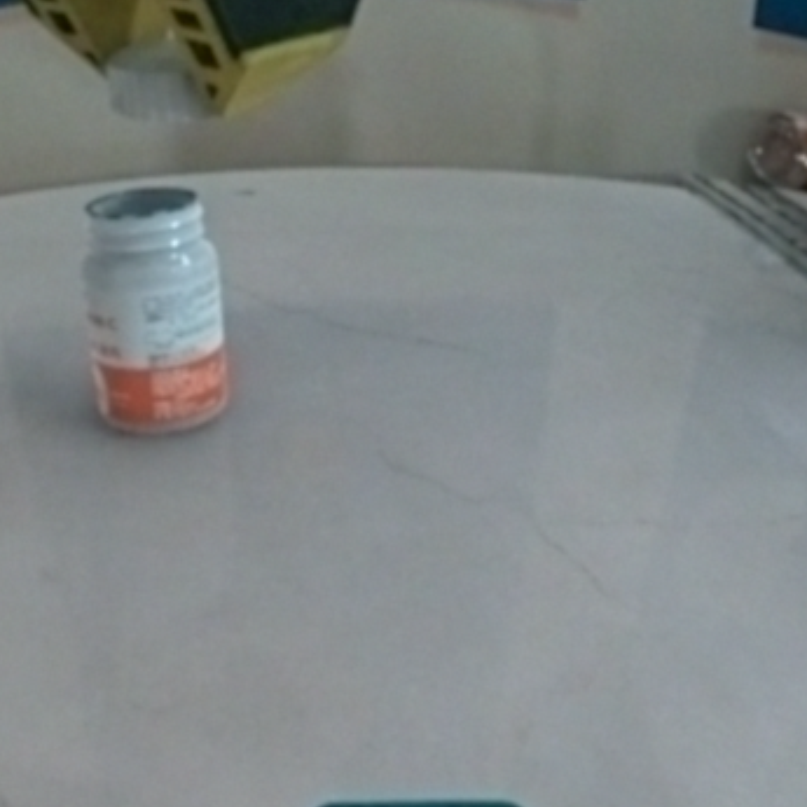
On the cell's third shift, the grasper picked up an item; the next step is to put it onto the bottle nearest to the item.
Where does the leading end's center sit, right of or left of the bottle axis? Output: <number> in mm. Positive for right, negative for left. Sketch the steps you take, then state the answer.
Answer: Leading end at (185, 99), bottle at (141, 200)
Gap along the axis ≈ 35.1 mm
Pushed straight on, it lands at (194, 207)
Its miss has a component of 52.1 px right
Scale that way ≈ 3.33 px/mm
Offset = 52.1 / 3.33 = 15.6 mm
=> 15.6
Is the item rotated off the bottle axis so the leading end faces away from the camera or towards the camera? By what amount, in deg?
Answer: away, 9°
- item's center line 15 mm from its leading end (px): (182, 53)
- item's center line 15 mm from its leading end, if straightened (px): (181, 52)
